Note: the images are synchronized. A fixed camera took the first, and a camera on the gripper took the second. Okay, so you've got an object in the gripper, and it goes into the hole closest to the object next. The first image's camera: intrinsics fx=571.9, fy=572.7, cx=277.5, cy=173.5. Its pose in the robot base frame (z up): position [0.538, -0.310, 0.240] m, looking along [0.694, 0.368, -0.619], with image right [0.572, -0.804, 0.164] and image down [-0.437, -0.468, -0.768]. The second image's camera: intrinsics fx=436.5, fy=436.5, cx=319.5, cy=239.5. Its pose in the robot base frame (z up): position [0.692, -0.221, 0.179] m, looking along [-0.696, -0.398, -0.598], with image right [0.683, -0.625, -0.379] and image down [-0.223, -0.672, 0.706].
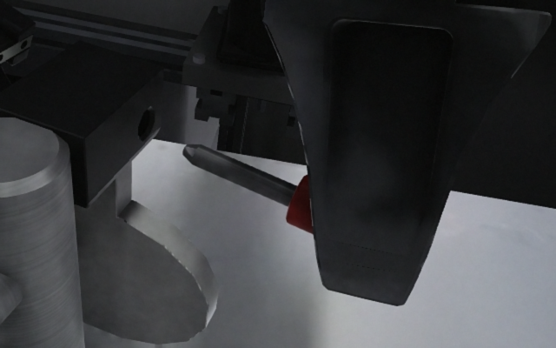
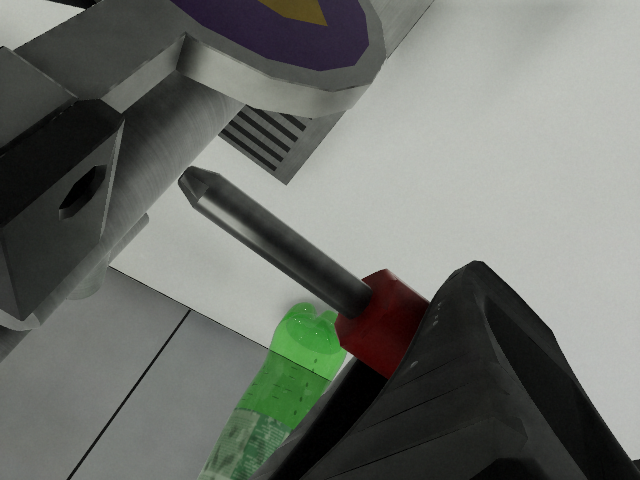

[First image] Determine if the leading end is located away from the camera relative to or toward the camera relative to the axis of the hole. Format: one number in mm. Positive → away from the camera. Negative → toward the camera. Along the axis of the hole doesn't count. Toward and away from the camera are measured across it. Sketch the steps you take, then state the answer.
The first image: leading end at (184, 149), hole at (145, 123)
The second image: leading end at (183, 173), hole at (81, 190)
Let g be the gap along the axis, d the offset away from the first image's camera, and s the offset downward in the first image
s ≈ 3.2 mm
In the first image it looks 12.3 mm out along the axis: 0.93 g + 0.38 d = 12.3
In the second image it looks -9.9 mm across the axis (down is positive): -0.9 d - 0.43 s = -9.9
Solving: g = 9.4 mm, d = 9.5 mm
Answer: 9.5
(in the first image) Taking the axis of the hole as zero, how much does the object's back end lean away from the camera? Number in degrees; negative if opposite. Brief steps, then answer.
Leading end at (184, 149)
30 mm back along its center line: (282, 191)
If it were straight, that would be at (285, 184)
The difference has a component of 0.6 px toward the camera
At about 0.48 px/mm, that's 0.6 / 0.48 = 1.2 mm
Its back end leans asin(1.2 / 30) = 2° that way, so its leading end points away from the camera
Answer: -2
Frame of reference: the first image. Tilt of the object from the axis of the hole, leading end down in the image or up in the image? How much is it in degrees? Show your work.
Leading end at (184, 149)
30 mm back along its center line: (282, 191)
If it were straight, that would be at (285, 184)
The difference has a component of 8.6 px down in the image
At about 3.71 px/mm, that's 8.6 / 3.71 = 2.3 mm
Its back end leans asin(2.3 / 30) = 4° that way, so its leading end points up in the image
Answer: Up, 4 degrees
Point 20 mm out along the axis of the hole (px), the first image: (214, 147)
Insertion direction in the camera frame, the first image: [-0.94, -0.32, 0.15]
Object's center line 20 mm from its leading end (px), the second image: (292, 253)
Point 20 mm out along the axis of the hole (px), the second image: (203, 271)
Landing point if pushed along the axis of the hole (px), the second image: (125, 132)
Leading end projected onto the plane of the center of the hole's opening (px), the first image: (154, 139)
